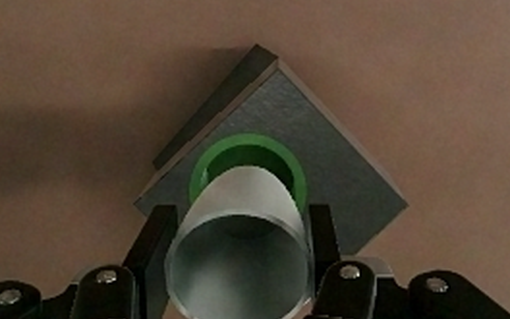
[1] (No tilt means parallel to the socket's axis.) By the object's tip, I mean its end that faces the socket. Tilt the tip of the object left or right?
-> Right
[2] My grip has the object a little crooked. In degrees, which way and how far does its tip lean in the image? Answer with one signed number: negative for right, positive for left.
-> 2°
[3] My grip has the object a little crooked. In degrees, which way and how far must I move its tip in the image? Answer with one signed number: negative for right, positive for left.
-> -2°
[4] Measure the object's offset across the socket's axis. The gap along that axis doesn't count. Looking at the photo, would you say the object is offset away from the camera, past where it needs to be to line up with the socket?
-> No
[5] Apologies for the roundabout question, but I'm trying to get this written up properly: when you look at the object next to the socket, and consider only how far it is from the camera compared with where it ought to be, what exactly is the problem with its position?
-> It's too close to the camera
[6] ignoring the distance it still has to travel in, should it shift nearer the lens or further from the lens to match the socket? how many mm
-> further from the lens, 12 mm
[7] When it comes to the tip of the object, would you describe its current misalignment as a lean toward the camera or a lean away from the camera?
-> Toward
